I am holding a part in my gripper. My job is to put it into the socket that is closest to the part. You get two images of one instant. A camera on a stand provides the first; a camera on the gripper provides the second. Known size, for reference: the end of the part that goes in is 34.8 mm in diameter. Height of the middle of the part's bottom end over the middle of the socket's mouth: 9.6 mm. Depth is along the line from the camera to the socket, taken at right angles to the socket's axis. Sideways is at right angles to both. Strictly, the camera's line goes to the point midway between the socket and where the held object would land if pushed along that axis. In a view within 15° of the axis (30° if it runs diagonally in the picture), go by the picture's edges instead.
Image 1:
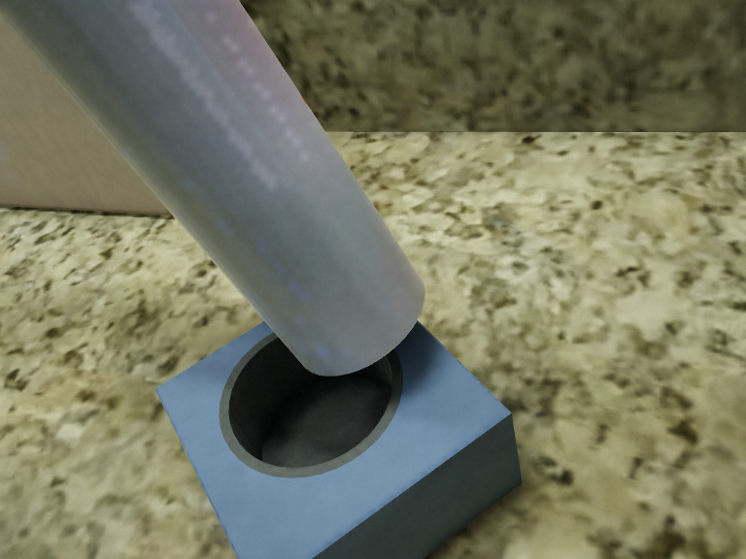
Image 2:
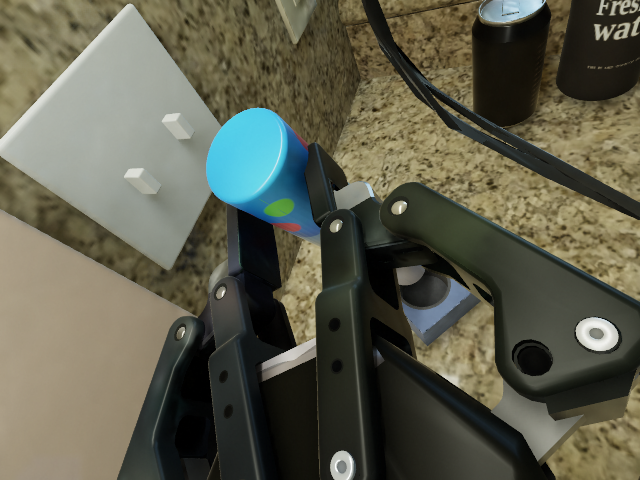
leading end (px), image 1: (363, 322)
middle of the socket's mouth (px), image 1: (309, 389)
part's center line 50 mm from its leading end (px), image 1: (235, 153)
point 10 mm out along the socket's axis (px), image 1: (296, 365)
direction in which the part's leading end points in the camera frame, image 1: [0.50, 0.70, 0.50]
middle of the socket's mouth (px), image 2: (422, 284)
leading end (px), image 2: (405, 265)
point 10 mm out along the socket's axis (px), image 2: (420, 279)
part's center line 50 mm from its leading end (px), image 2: (388, 254)
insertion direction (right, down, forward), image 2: [0.34, 0.53, 0.78]
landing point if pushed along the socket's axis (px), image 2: (407, 270)
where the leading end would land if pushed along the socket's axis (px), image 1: (372, 347)
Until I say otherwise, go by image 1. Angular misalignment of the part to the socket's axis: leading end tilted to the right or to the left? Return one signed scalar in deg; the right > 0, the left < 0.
13
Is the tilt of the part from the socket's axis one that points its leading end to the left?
no
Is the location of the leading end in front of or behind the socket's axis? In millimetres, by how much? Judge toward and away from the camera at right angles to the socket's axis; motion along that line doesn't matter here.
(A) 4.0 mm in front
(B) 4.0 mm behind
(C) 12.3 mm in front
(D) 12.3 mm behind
B
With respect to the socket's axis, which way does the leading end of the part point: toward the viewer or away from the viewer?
toward
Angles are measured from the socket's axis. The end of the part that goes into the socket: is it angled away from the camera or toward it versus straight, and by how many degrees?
Toward the camera, 15°
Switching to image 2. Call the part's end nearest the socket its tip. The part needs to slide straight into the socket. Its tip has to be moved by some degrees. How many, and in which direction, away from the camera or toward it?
17 degrees, toward the camera.
